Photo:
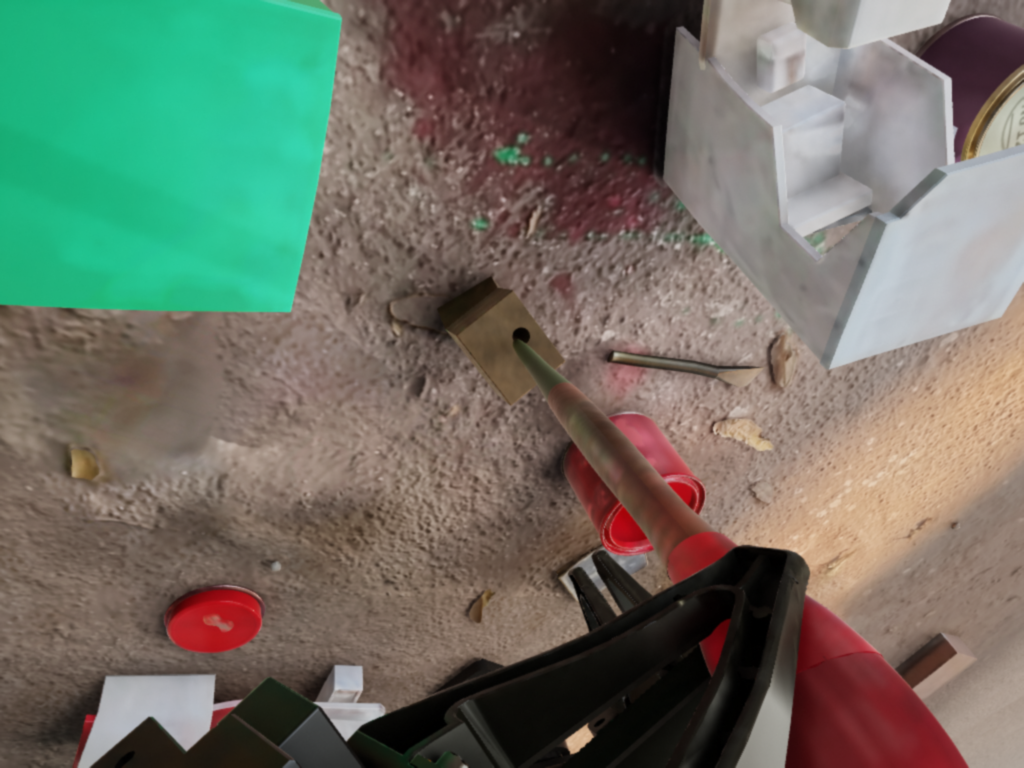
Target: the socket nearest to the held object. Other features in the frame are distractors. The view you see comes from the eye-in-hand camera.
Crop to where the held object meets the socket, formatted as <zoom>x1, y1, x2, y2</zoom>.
<zoom>470, 300, 570, 400</zoom>
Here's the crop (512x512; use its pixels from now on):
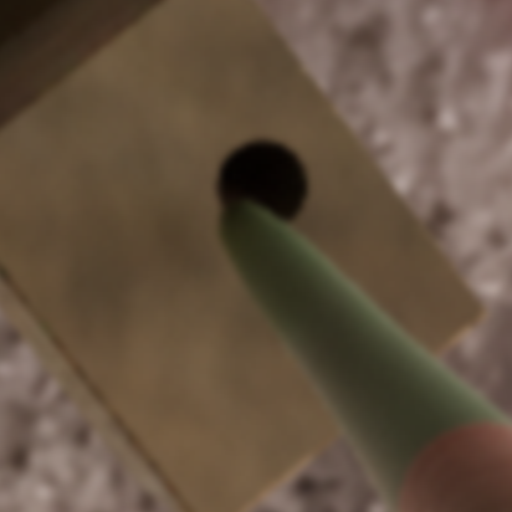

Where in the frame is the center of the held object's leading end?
(235, 217)

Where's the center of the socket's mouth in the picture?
(262, 186)

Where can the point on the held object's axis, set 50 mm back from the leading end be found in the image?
(323, 321)

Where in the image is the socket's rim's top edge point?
(262, 140)

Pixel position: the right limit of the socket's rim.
(307, 185)

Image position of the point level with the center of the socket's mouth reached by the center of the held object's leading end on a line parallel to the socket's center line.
(222, 211)

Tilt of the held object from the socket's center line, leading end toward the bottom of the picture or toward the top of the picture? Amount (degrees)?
up, 4.6°

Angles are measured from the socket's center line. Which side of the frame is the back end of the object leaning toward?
Left

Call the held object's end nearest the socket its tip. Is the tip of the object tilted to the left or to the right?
The tip is tilted to the right.

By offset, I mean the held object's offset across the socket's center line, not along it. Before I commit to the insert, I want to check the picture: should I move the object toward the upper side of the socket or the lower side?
Move it toward the upper side in the picture.

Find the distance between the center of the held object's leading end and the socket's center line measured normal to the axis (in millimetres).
4.9 mm
